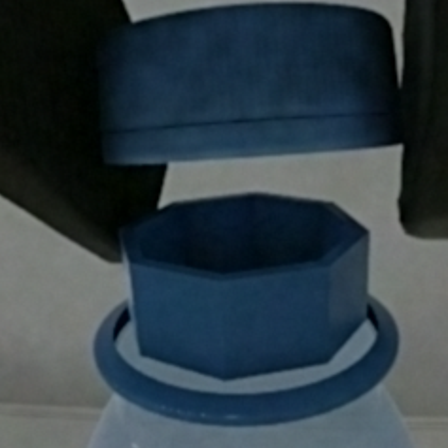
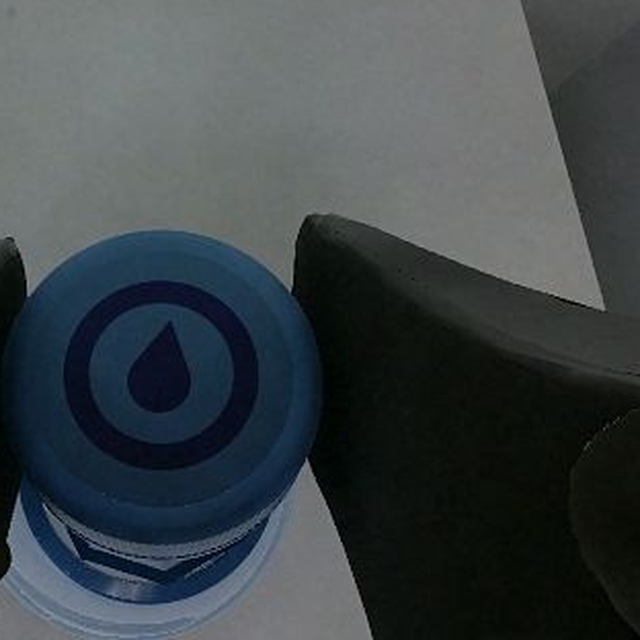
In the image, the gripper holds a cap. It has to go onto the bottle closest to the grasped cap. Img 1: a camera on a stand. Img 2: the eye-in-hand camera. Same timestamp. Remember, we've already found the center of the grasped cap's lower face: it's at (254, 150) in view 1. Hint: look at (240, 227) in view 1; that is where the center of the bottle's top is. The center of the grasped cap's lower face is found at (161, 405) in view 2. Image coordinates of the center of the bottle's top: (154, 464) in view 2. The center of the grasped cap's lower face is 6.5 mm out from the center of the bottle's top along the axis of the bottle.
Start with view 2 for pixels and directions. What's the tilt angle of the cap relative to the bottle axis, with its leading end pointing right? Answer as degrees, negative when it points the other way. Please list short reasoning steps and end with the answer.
Leading end at (161, 405)
10 mm back along its center line: (161, 380)
If it were straight, that would be at (167, 399)
The difference has a component of 6.3 px left
At about 10.39 px/mm, that's 6.3 / 10.39 = 0.6 mm
Its rear end leans asin(0.6 / 10) = 3° that way, so its leading end points right
=> 3

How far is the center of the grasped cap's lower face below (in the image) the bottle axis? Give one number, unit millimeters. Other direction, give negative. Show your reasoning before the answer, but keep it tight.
Leading end at (161, 405), bottle at (154, 464)
Gap along the axis ≈ 6.5 mm
Pushed straight on, it lands at (157, 409)
Its miss has a component of 55.5 px up in the image
Scale that way ≈ 9.04 px/mm
Offset = 55.5 / 9.04 = 6.1 mm
=> -6.1

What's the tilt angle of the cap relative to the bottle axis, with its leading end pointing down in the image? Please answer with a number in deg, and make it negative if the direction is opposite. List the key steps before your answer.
Leading end at (161, 405)
10 mm back along its center line: (161, 380)
If it were straight, that would be at (167, 399)
The difference has a component of 19.1 px up in the image
At about 10.52 px/mm, that's 19.1 / 10.52 = 1.8 mm
Its rear end leans asin(1.8 / 10) = 10° that way, so its leading end points down in the image
=> 10
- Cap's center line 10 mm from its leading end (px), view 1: (246, 56)
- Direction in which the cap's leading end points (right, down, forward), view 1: [0.09, 0.96, 0.26]
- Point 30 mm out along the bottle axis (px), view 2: (175, 467)
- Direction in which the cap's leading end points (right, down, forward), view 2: [0.01, 0.43, 0.90]
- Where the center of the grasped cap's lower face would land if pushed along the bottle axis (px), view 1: (257, 208)

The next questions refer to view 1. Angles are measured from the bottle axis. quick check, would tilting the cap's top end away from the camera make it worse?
yes

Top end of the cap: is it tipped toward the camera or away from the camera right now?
away
